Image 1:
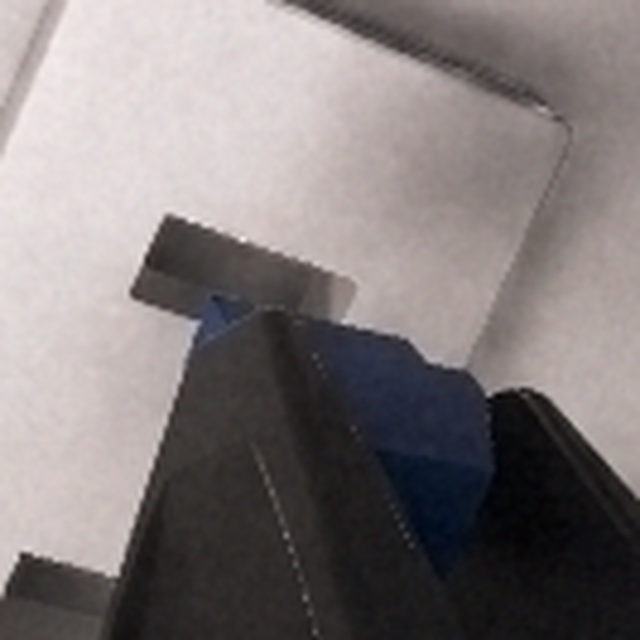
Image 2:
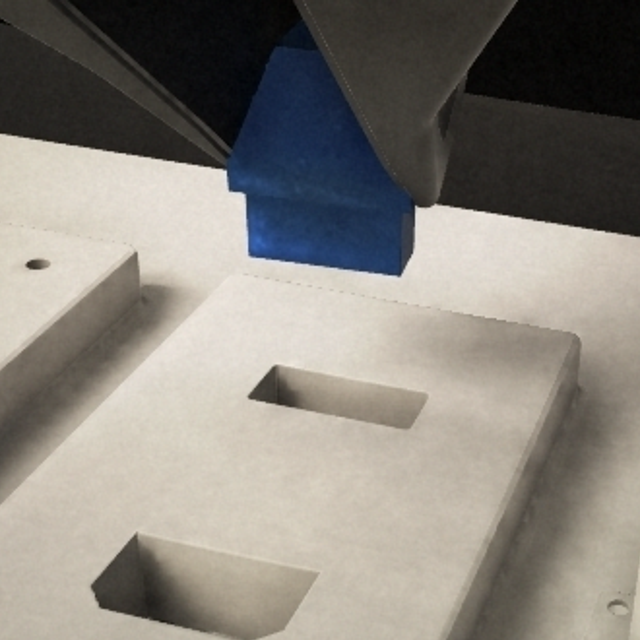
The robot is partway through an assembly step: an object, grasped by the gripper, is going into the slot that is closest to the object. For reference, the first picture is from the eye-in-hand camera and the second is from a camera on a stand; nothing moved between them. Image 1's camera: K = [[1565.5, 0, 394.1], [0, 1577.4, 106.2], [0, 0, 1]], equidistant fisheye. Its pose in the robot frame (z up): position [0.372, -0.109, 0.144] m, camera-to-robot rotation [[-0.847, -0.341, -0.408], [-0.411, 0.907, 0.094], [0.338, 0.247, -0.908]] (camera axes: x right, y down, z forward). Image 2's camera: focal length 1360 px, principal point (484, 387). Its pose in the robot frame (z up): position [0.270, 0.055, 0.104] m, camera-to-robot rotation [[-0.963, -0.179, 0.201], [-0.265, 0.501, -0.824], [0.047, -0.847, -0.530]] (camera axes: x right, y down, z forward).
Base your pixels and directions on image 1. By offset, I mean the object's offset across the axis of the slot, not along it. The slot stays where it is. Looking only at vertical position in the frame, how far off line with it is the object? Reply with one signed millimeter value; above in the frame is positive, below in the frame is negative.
+1.6 mm
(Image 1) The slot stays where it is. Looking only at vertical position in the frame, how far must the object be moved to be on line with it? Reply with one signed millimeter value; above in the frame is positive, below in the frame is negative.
-1.6 mm
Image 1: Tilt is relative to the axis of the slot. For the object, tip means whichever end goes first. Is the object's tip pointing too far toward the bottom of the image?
No
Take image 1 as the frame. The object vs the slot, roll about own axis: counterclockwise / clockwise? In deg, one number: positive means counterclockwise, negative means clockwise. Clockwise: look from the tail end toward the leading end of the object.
+5
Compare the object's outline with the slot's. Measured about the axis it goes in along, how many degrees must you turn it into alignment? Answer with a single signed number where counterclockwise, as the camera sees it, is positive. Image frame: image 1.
-5 degrees
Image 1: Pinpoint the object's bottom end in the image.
(298, 352)
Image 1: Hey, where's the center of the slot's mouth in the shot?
(247, 290)
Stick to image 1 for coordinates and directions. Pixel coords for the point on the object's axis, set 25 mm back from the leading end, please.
(404, 510)
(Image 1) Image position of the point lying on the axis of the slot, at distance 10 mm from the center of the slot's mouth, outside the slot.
(277, 331)
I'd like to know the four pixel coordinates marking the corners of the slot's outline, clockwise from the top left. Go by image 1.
(164, 212), (362, 282), (326, 362), (128, 297)
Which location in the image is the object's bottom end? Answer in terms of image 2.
(332, 253)
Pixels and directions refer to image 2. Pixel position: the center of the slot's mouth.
(339, 395)
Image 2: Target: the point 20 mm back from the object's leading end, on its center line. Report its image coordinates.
(329, 87)
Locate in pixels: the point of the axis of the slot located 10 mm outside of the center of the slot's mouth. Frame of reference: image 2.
(338, 322)
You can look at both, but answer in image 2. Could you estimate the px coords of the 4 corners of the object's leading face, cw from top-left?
(266, 231), (413, 251), (401, 277), (248, 256)
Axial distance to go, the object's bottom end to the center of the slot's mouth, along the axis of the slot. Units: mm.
18.1 mm
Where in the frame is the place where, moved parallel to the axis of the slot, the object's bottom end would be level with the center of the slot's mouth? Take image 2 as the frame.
(334, 388)
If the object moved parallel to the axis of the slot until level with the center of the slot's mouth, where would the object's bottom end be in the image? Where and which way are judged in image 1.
(241, 274)
